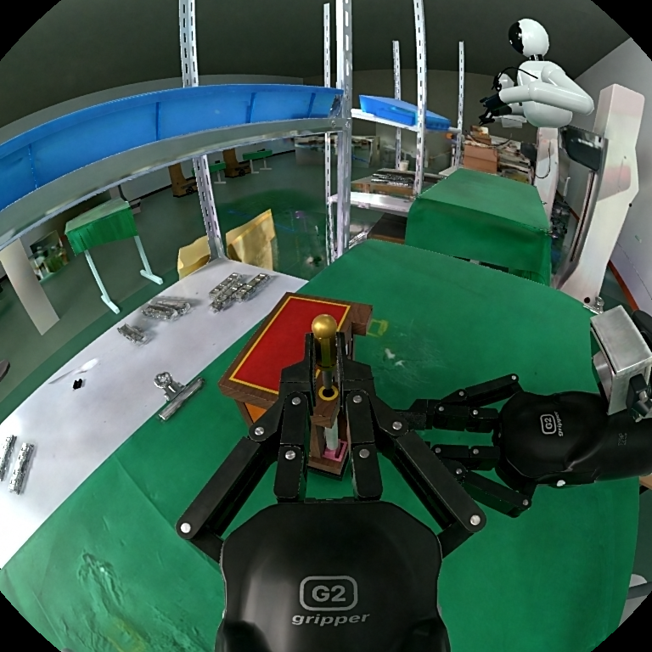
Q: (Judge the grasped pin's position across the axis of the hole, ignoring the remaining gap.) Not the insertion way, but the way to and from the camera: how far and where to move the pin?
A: 3.2 mm closer to the camera

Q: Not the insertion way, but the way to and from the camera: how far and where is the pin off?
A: 3.2 mm too far from the camera

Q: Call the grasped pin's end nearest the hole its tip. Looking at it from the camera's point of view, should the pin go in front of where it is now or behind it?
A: front
